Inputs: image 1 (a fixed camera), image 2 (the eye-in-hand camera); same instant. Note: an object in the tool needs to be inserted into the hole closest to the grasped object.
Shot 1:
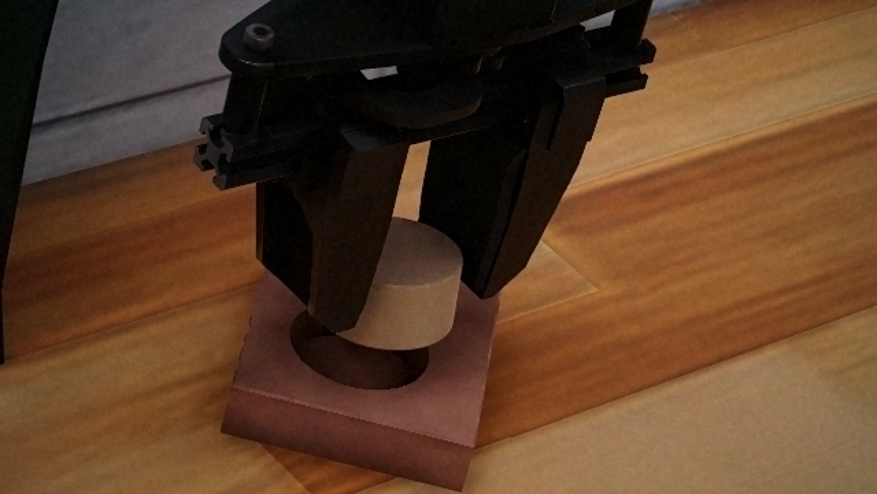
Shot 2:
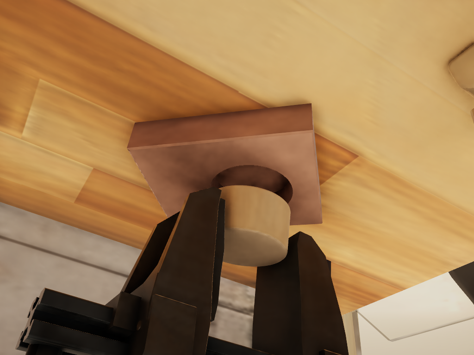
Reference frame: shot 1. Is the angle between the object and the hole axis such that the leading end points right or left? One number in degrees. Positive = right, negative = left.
5

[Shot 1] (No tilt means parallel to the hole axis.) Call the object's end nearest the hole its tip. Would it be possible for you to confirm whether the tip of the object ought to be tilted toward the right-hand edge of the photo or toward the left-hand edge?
It ought to be tilted toward the left-hand edge.
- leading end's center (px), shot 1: [383, 314]
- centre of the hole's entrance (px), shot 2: [251, 192]
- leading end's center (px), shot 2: [247, 207]
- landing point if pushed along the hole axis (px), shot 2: [249, 186]
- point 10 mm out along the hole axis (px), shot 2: [249, 217]
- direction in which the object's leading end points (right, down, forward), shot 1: [-0.14, 0.86, 0.49]

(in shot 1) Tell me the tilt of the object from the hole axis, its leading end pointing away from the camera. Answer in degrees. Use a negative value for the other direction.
-5

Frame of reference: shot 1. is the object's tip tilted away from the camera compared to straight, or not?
no
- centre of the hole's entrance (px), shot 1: [359, 344]
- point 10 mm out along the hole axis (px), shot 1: [370, 304]
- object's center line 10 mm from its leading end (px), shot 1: [390, 269]
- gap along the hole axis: 8.3 mm
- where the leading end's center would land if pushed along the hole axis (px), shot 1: [374, 348]
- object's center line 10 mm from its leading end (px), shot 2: [243, 235]
